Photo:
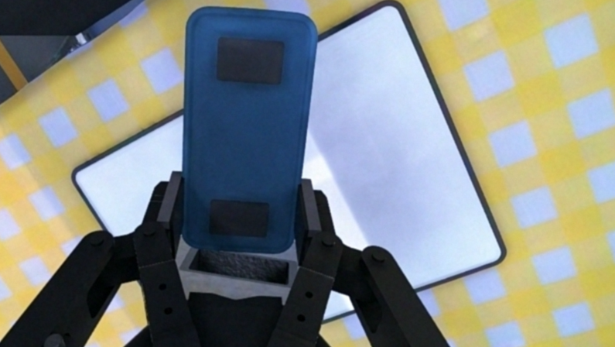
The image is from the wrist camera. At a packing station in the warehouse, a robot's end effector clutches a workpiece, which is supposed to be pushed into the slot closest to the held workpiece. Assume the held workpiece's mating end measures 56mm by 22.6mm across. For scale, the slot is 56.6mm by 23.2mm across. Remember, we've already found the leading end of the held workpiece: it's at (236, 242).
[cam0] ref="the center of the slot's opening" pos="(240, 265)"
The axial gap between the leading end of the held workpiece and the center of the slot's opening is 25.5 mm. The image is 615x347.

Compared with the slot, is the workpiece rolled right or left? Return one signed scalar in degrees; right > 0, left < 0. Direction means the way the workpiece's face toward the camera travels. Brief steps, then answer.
Across its leading end, its midline runs from (193, 239) to (280, 245)
Matched to the slot, that would run from (194, 236) to (280, 248)
So it's rolled about 8° right
Answer: +8
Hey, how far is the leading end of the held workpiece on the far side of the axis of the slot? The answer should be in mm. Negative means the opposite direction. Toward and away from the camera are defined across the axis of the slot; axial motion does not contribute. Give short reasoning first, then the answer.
Leading end at (236, 242), slot at (240, 265)
Gap along the axis ≈ 25.5 mm
Pushed straight in, it lands at (233, 284)
Its miss has a component of 19.2 px toward the camera
Scale that way ≈ 1.06 px/mm
Offset = 19.2 / 1.06 = 18.1 mm
Answer: -18.1
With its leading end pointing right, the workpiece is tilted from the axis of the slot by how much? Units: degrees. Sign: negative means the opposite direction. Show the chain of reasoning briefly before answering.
Leading end at (236, 242)
50 mm back along its center line: (243, 149)
If it were straight, that would be at (245, 150)
The difference has a component of 1.8 px left
At about 2.08 px/mm, that's 1.8 / 2.08 = 0.9 mm
Its back end leans asin(0.9 / 50) = 1° that way, so its leading end points right
Answer: +1
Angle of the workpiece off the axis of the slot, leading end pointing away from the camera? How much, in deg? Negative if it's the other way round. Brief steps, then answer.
Leading end at (236, 242)
50 mm back along its center line: (243, 149)
If it were straight, that would be at (245, 150)
The difference has a component of 0.8 px away from the camera
At about 0.6 px/mm, that's 0.8 / 0.6 = 1.3 mm
Its back end leans asin(1.3 / 50) = 1° that way, so its leading end points toward the camera
Answer: -1
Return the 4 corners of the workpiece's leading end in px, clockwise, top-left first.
(196, 229), (278, 234), (282, 256), (190, 250)
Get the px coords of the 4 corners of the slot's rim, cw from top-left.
(198, 248), (289, 262), (288, 285), (187, 269)
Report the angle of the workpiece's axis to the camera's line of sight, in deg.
61°
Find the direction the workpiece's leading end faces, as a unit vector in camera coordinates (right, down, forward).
[-0.07, 0.96, 0.28]
